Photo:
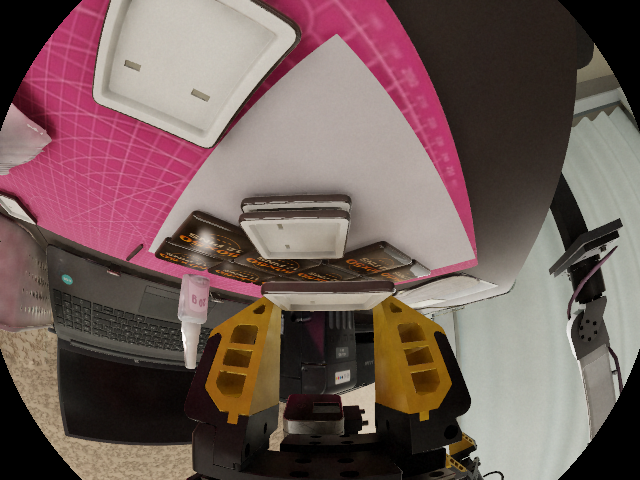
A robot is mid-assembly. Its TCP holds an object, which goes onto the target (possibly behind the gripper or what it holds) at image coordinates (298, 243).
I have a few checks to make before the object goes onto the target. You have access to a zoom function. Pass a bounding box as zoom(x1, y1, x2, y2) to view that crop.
zoom(200, 70, 510, 380)
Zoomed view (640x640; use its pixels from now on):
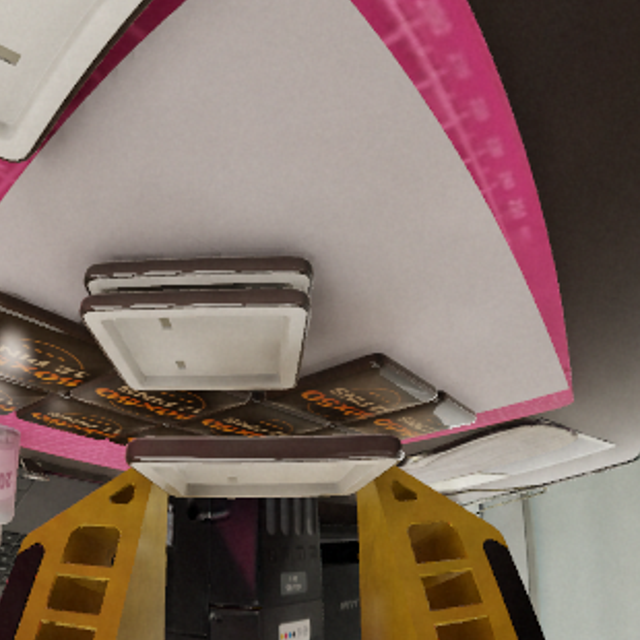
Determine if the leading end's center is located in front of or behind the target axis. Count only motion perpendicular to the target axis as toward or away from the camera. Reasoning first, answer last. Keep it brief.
Leading end at [263, 456], target at [202, 357]
Gap along the axis ≈ 26.0 mm
Pushed straight on, it lands at [261, 350]
Its miss has a component of 8.0 px toward the viewer
Scale that way ≈ 1.68 px/mm
Offset = 8.0 / 1.68 = 4.8 mm
Answer: In front
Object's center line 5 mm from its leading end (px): [263, 478]
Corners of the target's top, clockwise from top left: [71, 310], [315, 304], [297, 390], [129, 392]
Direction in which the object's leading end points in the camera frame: [0.00, -0.91, 0.41]
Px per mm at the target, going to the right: 4.0
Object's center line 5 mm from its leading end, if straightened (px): [263, 478]
